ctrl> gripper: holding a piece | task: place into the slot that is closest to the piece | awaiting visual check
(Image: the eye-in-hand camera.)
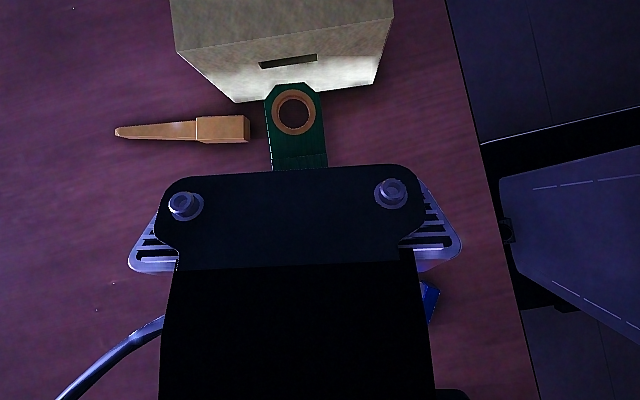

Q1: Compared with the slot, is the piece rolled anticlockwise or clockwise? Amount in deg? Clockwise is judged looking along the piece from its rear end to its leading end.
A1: Clockwise, 8 deg

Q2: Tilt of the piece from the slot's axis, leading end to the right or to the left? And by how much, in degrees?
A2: Left, 1 deg

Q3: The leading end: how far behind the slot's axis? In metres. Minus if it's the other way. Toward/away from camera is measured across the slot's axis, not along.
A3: 0.0029

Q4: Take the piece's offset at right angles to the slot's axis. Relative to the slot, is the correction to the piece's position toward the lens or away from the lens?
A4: Toward the lens

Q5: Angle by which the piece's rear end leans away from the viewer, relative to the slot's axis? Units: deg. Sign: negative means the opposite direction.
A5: 6

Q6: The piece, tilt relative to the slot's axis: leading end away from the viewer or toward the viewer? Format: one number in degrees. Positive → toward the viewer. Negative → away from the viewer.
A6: 6
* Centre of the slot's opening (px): [288, 61]
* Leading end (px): [290, 85]
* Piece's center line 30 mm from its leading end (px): [297, 145]
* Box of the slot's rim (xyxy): [257, 53, 318, 69]
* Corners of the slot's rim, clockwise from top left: [257, 62], [317, 53], [318, 60], [261, 69]
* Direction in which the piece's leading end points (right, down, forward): [-0.11, -0.98, -0.13]
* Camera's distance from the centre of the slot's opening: 14.3 cm
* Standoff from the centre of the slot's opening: 0.0102 m
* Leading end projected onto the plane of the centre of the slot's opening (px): [287, 64]
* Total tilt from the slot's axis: 6 deg
